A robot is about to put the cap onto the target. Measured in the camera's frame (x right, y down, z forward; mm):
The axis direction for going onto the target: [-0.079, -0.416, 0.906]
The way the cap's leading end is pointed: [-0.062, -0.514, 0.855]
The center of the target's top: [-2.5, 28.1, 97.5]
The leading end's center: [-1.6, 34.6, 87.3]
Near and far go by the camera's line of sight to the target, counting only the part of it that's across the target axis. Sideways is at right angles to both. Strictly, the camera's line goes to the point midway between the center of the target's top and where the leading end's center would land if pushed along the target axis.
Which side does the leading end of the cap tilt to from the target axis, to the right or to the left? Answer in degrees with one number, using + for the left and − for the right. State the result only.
-1
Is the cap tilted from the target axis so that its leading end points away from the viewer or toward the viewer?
Toward
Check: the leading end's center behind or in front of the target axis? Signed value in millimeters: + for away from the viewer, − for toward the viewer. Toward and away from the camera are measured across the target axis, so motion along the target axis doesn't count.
2
